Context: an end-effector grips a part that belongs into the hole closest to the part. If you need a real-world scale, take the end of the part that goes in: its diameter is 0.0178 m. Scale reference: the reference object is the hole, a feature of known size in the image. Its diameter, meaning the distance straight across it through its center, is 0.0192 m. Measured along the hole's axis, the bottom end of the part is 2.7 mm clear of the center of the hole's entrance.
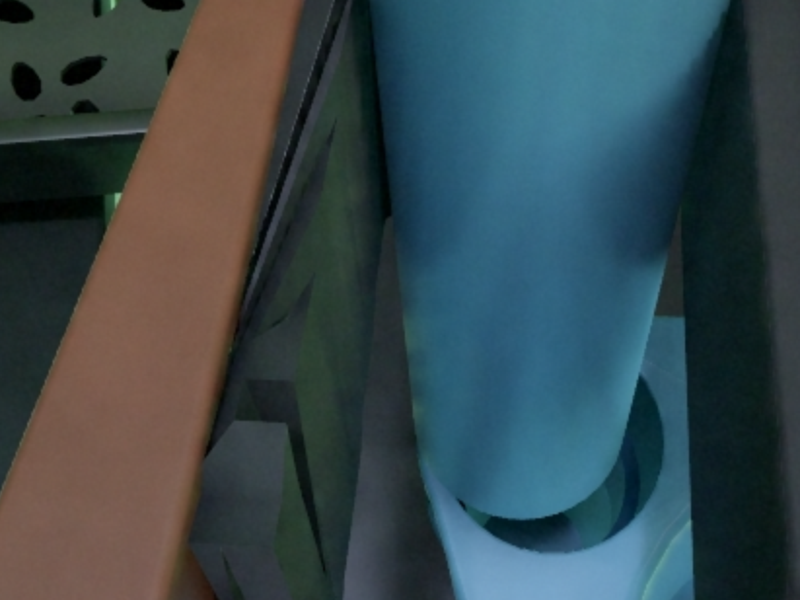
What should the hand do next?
Swing the part's back end 12° down in the image, pivoting on its bottom. Move the part 2.8 mm right. Then slide it straight in.
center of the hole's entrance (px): (549, 434)
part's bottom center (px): (518, 424)
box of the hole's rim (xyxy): [438, 325, 662, 551]
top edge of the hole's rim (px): (545, 325)
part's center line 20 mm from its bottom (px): (526, 300)
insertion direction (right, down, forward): [0.04, 0.48, 0.88]
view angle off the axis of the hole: 14°
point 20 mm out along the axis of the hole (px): (561, 368)
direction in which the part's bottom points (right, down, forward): [0.02, 0.65, 0.76]
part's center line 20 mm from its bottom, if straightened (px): (523, 354)
